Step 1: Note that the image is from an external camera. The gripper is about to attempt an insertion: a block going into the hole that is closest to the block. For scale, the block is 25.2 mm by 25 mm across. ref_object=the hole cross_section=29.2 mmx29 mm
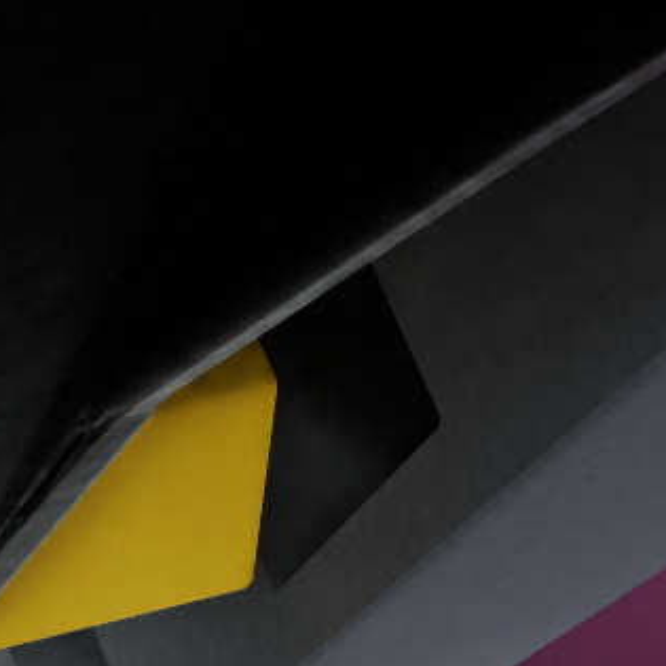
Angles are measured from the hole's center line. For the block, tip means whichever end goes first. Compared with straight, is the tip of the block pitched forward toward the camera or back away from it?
The tip is pitched forward toward the camera.
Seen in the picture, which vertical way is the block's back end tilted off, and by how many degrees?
Down, 4°
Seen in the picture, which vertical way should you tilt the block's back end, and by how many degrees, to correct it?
Up, 4°
